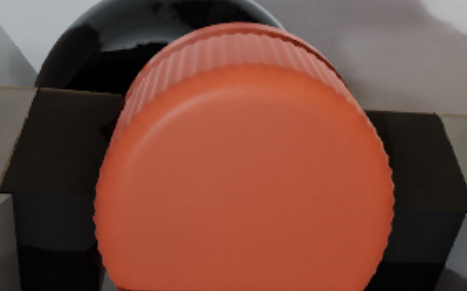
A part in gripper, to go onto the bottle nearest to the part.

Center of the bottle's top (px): (137, 136)
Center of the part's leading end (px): (238, 140)
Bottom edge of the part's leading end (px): (235, 255)
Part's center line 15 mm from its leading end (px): (245, 189)
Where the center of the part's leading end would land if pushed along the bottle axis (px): (238, 137)
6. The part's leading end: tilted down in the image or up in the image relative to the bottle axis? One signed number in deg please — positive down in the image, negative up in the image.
-15
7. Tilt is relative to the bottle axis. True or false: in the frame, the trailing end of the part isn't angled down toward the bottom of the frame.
False
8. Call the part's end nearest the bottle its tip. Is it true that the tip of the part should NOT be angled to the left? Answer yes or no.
yes
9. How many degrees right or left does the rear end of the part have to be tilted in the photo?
3° left.
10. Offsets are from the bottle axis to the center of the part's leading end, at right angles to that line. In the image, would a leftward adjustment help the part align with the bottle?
Yes
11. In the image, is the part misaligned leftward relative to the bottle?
No
